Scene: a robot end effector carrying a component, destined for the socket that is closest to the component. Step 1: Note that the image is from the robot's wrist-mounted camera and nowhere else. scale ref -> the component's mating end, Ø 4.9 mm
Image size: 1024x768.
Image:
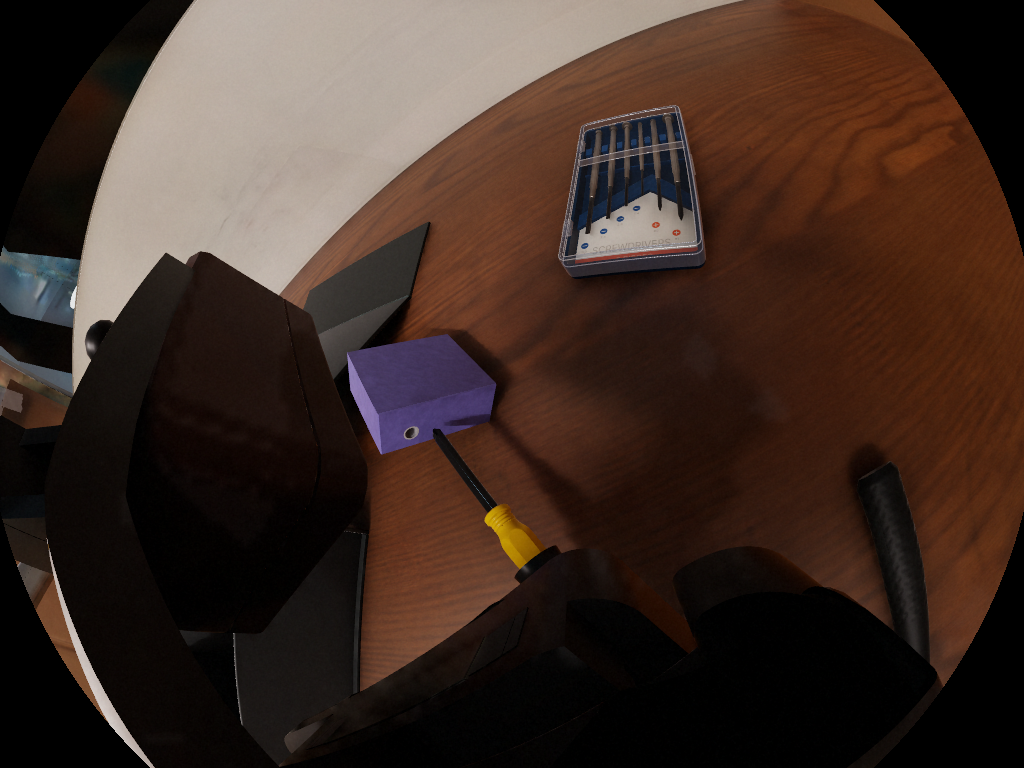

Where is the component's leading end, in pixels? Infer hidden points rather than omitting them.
(433, 429)
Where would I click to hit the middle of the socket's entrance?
(411, 433)
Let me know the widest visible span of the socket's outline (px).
14 px
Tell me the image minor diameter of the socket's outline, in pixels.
9 px
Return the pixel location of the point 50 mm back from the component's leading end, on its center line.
(500, 518)
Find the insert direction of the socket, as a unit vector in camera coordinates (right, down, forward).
[-0.57, -0.55, 0.61]
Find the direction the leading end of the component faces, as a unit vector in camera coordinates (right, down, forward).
[-0.59, -0.57, 0.58]
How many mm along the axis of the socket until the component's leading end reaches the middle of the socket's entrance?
3.6 mm
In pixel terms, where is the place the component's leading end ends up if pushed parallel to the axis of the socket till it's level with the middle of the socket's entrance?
(430, 424)
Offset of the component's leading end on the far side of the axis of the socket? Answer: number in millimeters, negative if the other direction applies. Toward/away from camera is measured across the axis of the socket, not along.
2.0
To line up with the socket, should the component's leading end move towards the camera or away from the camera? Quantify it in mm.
towards, 2.0 mm
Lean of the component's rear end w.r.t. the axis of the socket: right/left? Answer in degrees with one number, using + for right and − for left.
1
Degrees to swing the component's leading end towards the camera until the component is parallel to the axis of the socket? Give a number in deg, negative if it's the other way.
-2
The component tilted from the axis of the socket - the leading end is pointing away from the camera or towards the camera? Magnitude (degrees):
towards, 2°
